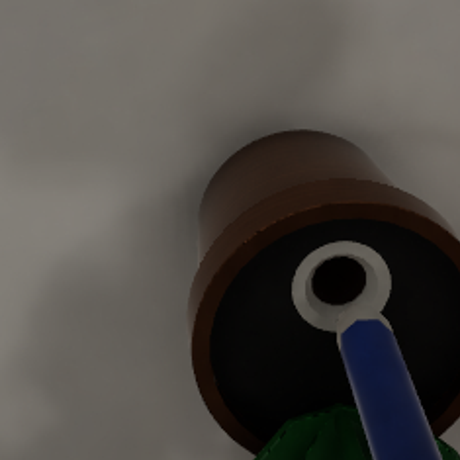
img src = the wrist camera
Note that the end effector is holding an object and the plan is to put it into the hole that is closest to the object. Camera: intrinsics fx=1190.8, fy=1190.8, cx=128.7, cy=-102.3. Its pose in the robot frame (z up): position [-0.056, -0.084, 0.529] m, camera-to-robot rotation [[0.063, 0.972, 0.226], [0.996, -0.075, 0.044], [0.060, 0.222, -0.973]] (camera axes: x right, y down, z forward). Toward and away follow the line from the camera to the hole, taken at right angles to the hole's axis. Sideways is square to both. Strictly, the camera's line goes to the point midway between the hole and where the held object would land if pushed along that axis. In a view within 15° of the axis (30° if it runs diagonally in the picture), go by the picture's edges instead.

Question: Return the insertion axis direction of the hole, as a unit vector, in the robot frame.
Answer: [0.00, 0.00, -1.00]
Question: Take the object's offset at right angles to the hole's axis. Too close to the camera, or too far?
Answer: Too close.
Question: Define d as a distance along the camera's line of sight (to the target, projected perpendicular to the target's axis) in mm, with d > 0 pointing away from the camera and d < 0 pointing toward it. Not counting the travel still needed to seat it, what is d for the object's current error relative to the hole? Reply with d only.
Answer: -7.3
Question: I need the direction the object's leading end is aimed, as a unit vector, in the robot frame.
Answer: [0.00, 0.05, -1.00]
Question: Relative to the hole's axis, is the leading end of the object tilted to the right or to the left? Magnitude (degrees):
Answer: 3° right
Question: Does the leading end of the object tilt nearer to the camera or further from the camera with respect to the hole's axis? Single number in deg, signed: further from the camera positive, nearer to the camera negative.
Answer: 1
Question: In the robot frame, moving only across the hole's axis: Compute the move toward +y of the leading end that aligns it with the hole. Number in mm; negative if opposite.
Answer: 1.9
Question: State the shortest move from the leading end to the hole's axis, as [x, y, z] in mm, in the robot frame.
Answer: [7.0, 1.9, 0.0]
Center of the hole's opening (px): (341, 287)
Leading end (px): (359, 322)
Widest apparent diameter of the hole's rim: 69 px
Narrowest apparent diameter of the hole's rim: 61 px
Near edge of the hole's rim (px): (329, 258)
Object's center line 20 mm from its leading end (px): (381, 385)
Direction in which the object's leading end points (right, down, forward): [-0.01, -0.22, 0.97]
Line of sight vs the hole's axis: 33°
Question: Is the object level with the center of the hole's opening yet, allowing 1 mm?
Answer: No
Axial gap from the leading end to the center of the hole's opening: 24.2 mm
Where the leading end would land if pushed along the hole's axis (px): (332, 258)
